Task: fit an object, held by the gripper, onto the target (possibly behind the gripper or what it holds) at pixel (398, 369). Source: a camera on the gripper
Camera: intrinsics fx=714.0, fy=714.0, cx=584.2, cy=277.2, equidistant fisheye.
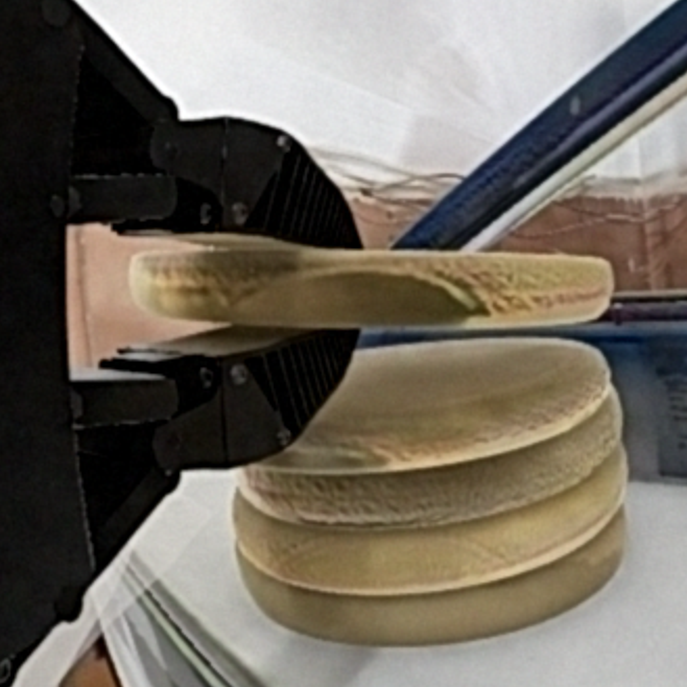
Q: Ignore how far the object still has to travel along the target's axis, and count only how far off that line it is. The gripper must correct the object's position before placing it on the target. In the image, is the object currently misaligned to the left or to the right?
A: To the left
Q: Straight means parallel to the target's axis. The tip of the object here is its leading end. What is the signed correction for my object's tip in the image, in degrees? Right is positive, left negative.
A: 7°
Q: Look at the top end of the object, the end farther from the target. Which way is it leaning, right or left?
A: Right
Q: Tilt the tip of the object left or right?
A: Right
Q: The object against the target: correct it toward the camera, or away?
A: away
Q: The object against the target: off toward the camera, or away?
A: toward the camera
